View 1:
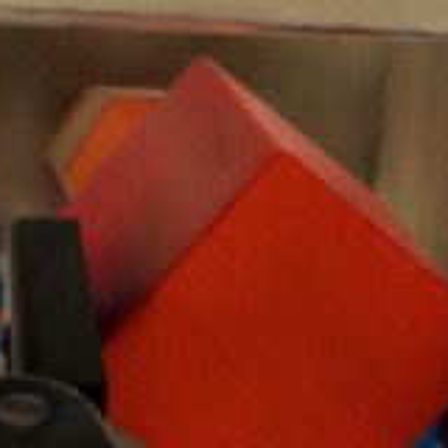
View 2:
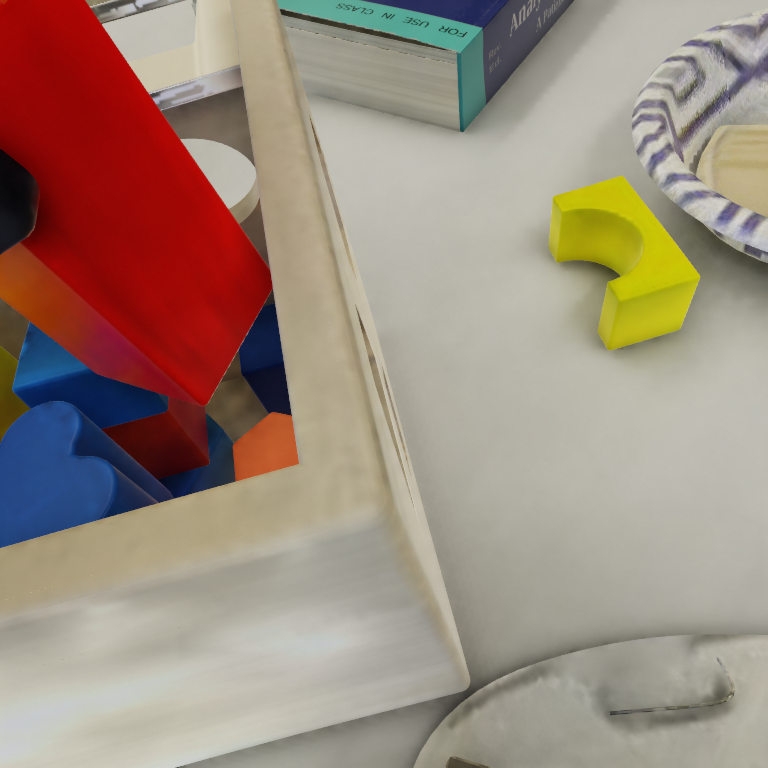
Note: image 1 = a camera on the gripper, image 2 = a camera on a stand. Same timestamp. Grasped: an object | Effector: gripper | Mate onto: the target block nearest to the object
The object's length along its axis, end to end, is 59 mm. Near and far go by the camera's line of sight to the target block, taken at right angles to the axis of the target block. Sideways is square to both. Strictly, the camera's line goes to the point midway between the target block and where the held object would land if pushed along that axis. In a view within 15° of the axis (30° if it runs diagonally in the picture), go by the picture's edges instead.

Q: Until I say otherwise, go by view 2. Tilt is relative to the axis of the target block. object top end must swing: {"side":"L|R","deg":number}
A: {"side":"R","deg":6.7}

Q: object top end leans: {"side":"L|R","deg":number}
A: {"side":"L","deg":6.7}

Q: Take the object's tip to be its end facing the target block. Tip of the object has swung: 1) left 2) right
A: 2
